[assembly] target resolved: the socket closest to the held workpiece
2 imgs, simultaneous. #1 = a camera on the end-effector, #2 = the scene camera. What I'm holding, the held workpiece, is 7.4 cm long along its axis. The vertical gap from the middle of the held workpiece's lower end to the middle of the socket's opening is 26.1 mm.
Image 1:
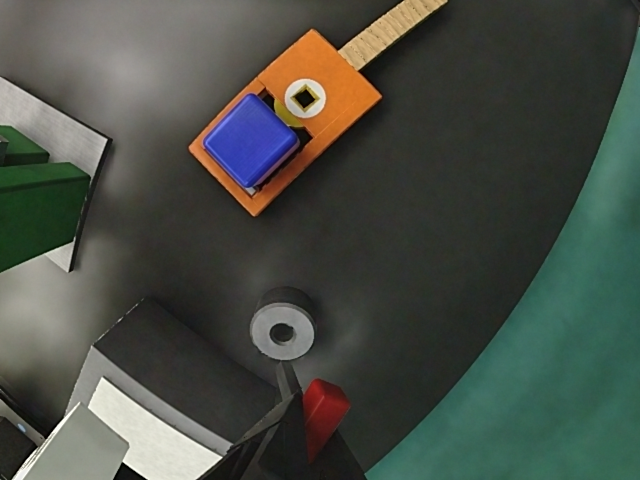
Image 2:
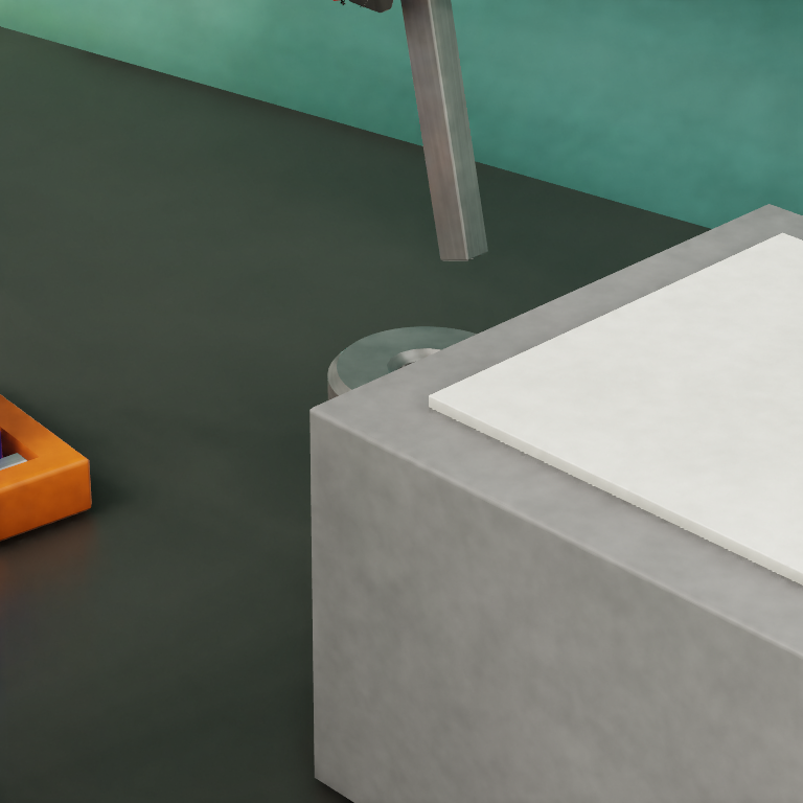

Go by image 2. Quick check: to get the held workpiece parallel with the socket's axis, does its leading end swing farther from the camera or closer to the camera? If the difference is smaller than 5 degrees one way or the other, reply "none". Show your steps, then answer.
If it were straight, the held workpiece would be seen about 65° from end-on
It's seen about 79° from end-on
Its tail end leans 79 - 65 = 14° farther from the camera, so its leading end points closer to the camera
Answer: Farther

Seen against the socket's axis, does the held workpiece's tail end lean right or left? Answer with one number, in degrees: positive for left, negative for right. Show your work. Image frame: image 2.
Leading end at [464, 257]
50 mm back along its center line: [430, 28]
If it were straight, that would be at [468, 38]
The difference has a component of 38.9 px left
At about 4.76 px/mm, that's 38.9 / 4.76 = 8.2 mm
Its tail end leans asin(8.2 / 50) = 9° that way, so its leading end points right
Answer: 9

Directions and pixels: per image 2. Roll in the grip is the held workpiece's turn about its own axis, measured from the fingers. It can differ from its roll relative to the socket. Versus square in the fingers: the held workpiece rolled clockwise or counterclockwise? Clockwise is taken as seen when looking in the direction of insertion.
Counterclockwise

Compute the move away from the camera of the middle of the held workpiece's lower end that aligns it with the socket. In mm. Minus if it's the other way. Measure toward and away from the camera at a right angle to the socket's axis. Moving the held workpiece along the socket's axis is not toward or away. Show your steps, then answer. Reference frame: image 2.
Image 2: leading end at [464, 257], socket at [426, 366]
Image 1: leading end at [283, 367], socket at [282, 334]
Let g be the gap along the axis, d the offset away from image 2's camera, and s the offset to the right in image 2
s ≈ 7.9 mm
In image 2 it looks 23.9 mm out along the axis: 0.89 g + 0.46 d = 23.9
In image 1 it looks 3.5 mm across the axis (right is positive): 0.97 d + 0.26 s = 3.5
Solving: g = 26.1 mm, d = 1.5 mm
Answer: -1.5
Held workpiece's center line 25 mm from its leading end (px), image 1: [289, 387]
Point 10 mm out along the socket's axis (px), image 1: [281, 342]
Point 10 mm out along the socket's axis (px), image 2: [427, 326]
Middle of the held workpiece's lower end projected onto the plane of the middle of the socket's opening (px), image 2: [462, 363]
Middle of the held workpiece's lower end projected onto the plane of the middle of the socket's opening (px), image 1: [286, 344]
